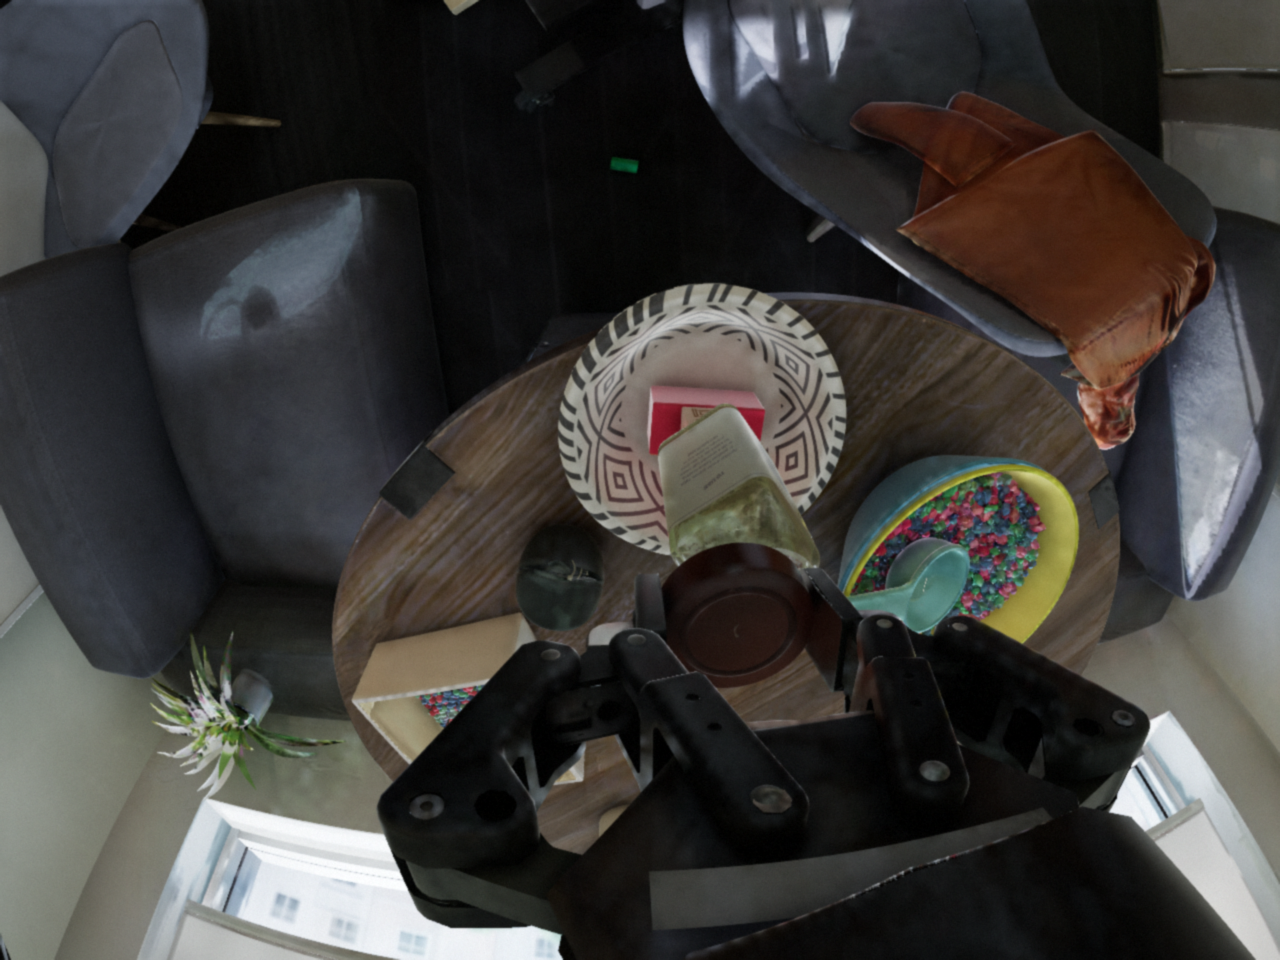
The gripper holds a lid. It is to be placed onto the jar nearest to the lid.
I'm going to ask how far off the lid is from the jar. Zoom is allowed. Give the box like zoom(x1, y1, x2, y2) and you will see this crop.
zoom(540, 430, 900, 790)
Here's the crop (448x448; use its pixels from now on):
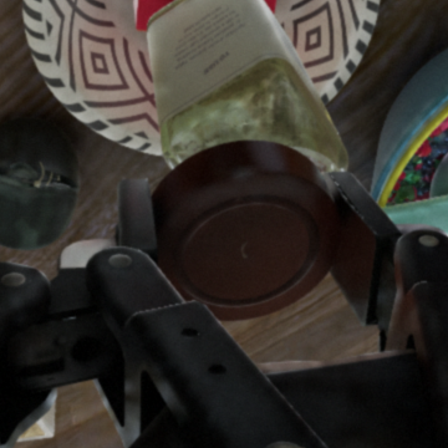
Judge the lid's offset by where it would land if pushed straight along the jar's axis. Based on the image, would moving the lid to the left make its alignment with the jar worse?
Yes
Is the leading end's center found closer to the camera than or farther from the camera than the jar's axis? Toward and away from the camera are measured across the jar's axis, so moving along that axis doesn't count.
Closer
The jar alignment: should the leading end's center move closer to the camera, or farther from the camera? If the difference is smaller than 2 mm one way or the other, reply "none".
Farther
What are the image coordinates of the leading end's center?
[237, 219]
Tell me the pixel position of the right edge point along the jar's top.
[346, 186]
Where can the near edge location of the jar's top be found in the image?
[259, 149]
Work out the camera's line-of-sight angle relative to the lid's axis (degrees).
41°
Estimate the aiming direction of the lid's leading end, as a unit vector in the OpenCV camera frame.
[-0.04, -0.46, 0.89]
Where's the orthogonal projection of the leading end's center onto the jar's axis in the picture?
[283, 235]
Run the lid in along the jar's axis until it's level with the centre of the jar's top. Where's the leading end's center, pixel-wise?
[231, 191]
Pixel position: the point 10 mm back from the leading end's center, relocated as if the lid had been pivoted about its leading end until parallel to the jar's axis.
[244, 248]
